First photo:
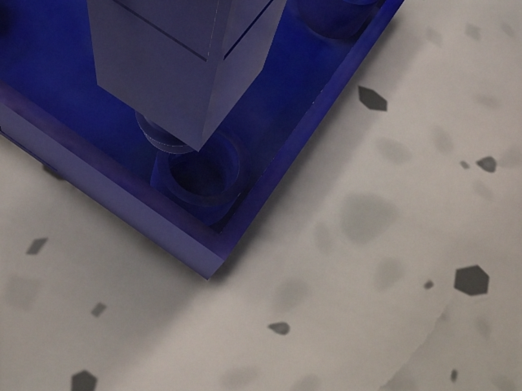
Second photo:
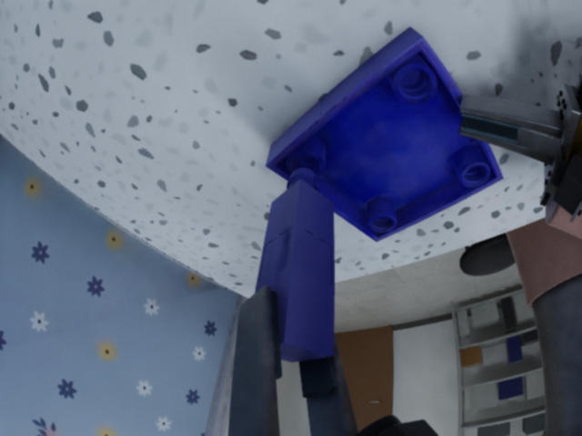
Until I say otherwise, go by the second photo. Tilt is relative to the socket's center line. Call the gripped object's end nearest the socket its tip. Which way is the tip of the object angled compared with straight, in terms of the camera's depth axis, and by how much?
Away from the camera, 4°

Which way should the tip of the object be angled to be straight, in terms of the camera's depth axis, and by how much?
Toward the camera, 4°

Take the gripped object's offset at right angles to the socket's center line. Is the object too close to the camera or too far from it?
Too close

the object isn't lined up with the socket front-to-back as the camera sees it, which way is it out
forward, toward the camera
